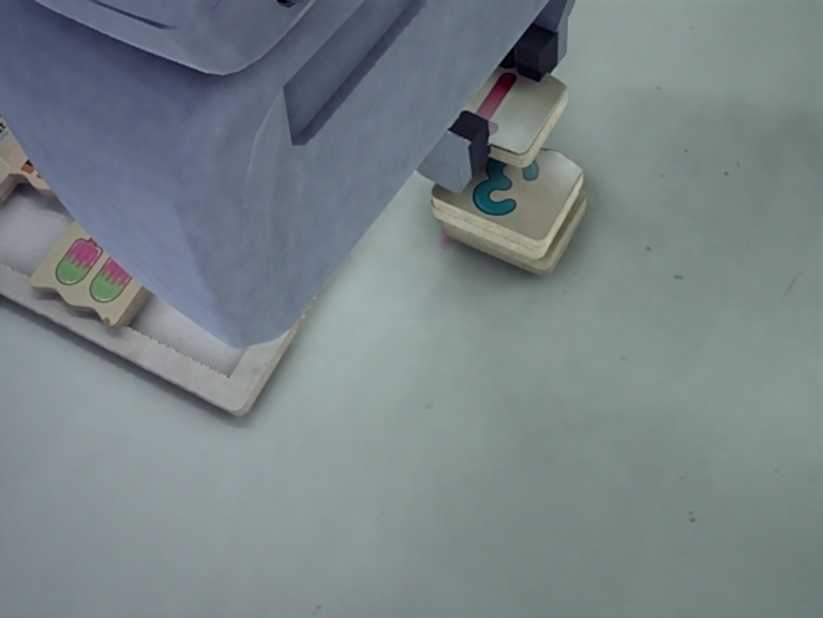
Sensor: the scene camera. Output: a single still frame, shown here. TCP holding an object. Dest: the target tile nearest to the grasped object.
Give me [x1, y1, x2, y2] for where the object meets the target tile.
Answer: [340, 0, 700, 360]
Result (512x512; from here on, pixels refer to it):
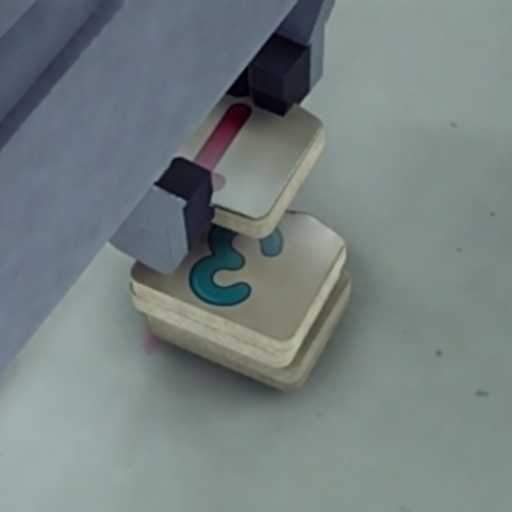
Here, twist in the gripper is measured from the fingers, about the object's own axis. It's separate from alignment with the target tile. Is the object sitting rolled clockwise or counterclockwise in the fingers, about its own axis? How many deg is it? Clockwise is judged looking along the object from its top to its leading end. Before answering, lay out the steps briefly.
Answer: Across its leading end, its midline runs from [143, 133] to [299, 186]
Square in the fingers, that would run from [147, 127] to [295, 192]
So it's rolled about 5° counterclockwise
=> 5° counterclockwise
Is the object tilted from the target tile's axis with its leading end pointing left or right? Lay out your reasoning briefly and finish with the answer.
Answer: Leading end at [219, 159]
10 mm back along its center line: [213, 125]
If it were straight, that would be at [216, 126]
The difference has a component of 2.8 px left
At about 5.26 px/mm, that's 2.8 / 5.26 = 0.5 mm
Its top leans asin(0.5 / 10) = 3° that way, so its leading end points right
=> Right
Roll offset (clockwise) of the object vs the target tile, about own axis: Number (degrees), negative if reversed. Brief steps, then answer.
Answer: Across its leading end, its midline runs from [143, 133] to [299, 186]
Matched to the target tile, that would run from [142, 134] to [300, 185]
So it's rolled about 1° clockwise
=> +1
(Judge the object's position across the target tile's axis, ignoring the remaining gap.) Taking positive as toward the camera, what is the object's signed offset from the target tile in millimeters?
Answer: -20.3 mm
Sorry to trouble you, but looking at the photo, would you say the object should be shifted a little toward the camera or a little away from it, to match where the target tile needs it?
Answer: toward
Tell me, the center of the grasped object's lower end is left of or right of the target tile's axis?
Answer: Left
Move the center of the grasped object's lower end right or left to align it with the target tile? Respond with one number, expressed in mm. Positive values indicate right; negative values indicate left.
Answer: +2.2
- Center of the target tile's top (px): [238, 253]
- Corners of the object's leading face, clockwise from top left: [177, 83], [332, 133], [265, 242], [108, 185]
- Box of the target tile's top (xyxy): [131, 179, 343, 340]
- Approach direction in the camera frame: [0.15, 0.42, 0.90]
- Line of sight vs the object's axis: 39°
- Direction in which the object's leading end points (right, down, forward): [0.20, 0.43, 0.88]
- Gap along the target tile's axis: 3.6 mm
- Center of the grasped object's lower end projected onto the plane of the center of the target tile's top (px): [220, 170]
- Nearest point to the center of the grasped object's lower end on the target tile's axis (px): [237, 243]
